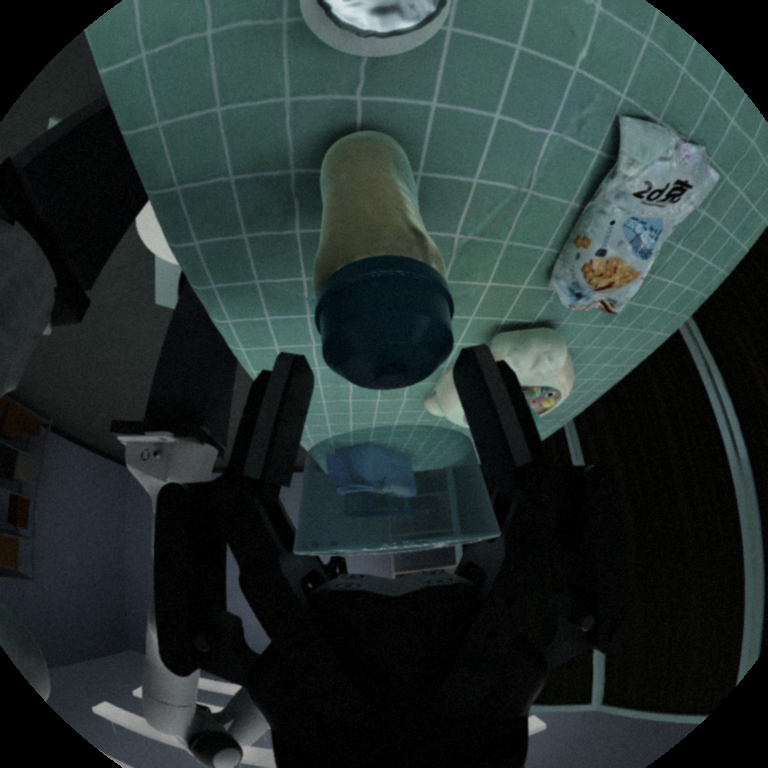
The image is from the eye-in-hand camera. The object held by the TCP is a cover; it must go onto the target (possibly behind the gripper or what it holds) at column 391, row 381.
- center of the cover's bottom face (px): (389, 458)
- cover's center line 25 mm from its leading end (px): (397, 545)
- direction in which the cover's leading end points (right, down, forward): [-0.07, -0.85, 0.52]
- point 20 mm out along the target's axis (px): (397, 444)
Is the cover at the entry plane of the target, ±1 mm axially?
no
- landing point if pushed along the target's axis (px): (383, 385)
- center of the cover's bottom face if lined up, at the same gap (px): (398, 455)
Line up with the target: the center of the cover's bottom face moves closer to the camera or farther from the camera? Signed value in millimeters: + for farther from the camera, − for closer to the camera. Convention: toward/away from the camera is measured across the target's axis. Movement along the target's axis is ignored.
-2.5
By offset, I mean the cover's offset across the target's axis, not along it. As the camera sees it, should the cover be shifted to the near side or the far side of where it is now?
the near side
